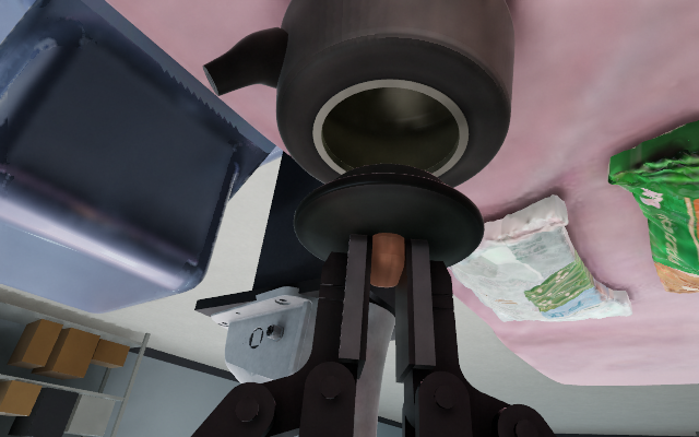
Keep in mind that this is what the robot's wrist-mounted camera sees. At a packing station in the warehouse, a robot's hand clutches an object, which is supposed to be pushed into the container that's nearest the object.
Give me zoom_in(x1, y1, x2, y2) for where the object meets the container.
zoom_in(270, 30, 570, 330)
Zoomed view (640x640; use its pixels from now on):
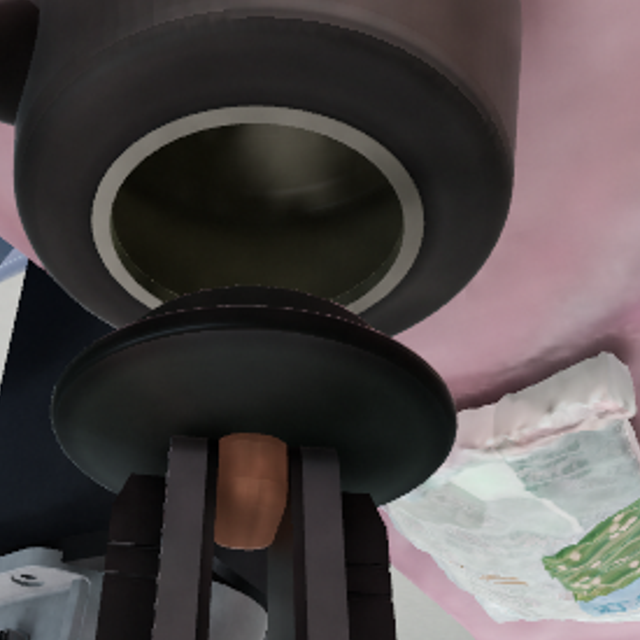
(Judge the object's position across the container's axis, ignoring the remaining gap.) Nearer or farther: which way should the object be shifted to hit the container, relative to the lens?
Farther
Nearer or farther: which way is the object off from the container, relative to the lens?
Nearer
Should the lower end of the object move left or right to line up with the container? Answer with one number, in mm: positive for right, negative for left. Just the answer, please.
-0.6
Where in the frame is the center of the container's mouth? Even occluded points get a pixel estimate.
(254, 239)
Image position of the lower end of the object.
(251, 369)
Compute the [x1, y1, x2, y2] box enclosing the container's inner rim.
[110, 124, 404, 327]
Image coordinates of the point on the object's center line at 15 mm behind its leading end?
(248, 453)
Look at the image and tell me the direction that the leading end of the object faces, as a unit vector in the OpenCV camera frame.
[0.08, -0.85, 0.53]
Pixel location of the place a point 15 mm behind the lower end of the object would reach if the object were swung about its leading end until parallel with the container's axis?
(247, 453)
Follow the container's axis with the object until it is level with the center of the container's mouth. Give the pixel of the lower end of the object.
(258, 228)
